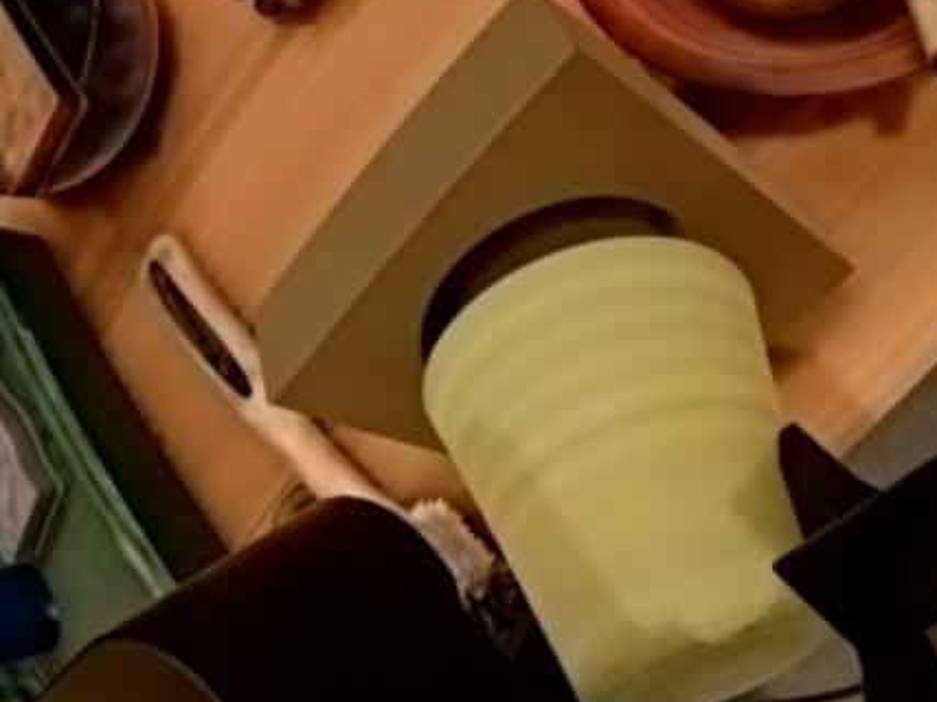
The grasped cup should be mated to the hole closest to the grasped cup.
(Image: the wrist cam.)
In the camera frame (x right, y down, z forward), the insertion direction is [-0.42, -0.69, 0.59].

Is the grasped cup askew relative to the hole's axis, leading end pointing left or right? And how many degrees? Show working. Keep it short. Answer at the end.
Leading end at [593, 362]
50 mm back along its center line: [667, 551]
If it were straight, that would be at [684, 541]
The difference has a component of 19.6 px left
At about 4.98 px/mm, that's 19.6 / 4.98 = 3.9 mm
Its tail end leans asin(3.9 / 50) = 4° that way, so its leading end points right
So: 4 degrees right
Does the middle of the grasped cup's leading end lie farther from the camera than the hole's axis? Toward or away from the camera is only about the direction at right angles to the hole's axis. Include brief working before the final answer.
Leading end at [593, 362], hole at [565, 316]
Gap along the axis ≈ 33.8 mm
Pushed straight in, it lands at [546, 267]
Its miss has a component of 52.4 px closer to the camera
Scale that way ≈ 2.54 px/mm
Offset = 52.4 / 2.54 = 20.6 mm
So: no
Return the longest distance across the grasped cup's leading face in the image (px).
346
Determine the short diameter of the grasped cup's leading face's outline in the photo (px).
205
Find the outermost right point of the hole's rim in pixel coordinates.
[697, 251]
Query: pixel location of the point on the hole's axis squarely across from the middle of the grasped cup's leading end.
[611, 409]
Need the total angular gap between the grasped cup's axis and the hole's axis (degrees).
5
